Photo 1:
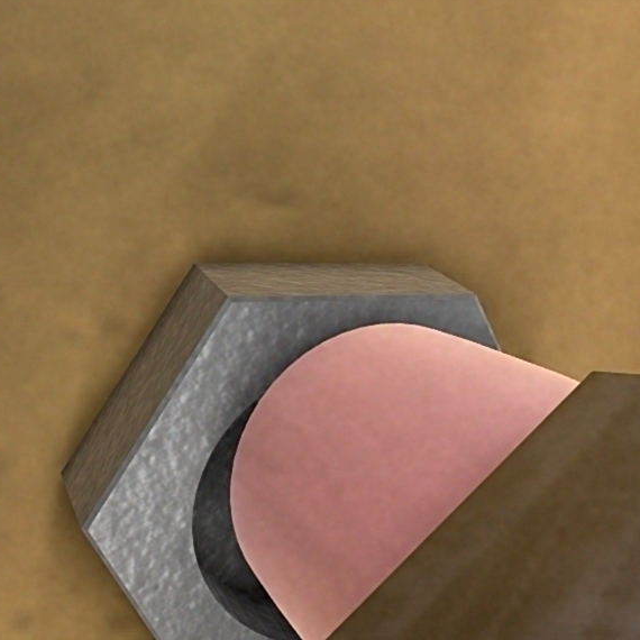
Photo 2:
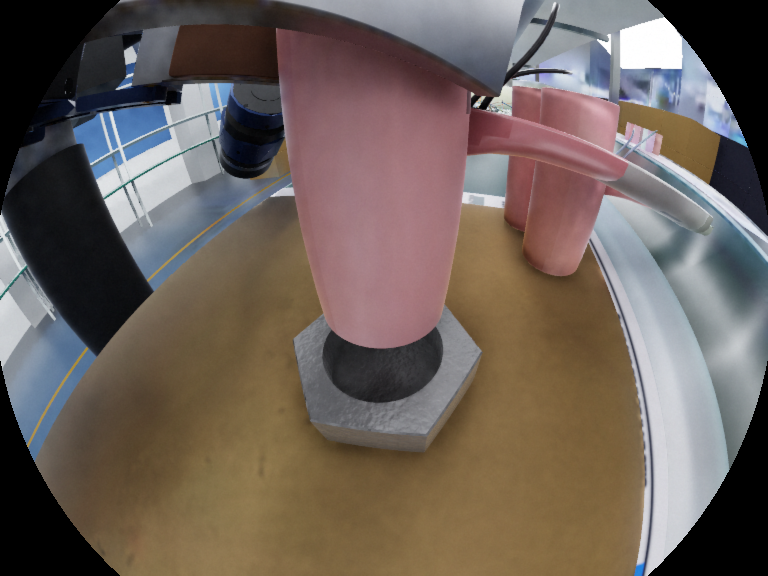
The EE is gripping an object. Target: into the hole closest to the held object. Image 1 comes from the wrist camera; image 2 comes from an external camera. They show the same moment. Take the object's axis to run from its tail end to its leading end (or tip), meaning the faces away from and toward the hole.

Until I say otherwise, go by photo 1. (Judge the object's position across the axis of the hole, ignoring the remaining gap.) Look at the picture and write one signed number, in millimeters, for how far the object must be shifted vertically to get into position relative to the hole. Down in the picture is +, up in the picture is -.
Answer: +8 mm
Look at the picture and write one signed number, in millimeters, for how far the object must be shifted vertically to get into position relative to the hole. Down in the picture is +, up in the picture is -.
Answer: +8 mm
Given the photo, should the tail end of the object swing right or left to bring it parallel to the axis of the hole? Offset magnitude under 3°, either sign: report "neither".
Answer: Left
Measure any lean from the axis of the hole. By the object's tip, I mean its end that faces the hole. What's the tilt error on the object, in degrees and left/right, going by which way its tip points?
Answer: 3.7° left
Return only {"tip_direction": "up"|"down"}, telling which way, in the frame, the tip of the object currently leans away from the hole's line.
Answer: {"tip_direction": "down"}
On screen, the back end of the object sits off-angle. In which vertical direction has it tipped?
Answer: Up
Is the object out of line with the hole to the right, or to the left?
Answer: right
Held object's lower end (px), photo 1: [378, 472]
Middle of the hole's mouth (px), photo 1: [344, 506]
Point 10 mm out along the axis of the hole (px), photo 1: [372, 538]
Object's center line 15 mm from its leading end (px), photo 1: [434, 513]
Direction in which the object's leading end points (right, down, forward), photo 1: [-0.51, -0.19, 0.84]
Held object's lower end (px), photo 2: [382, 304]
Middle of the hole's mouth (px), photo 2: [381, 347]
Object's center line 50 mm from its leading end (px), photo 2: [376, 126]
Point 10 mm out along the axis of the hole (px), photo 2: [378, 326]
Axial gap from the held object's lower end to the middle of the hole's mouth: 10 mm
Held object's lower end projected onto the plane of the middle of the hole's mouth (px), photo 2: [385, 326]
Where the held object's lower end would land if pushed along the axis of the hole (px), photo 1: [349, 442]
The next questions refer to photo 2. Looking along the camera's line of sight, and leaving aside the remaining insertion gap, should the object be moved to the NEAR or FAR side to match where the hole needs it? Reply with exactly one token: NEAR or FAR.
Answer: NEAR
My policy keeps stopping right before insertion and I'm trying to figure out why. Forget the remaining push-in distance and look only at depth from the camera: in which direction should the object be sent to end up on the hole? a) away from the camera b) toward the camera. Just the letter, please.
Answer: b
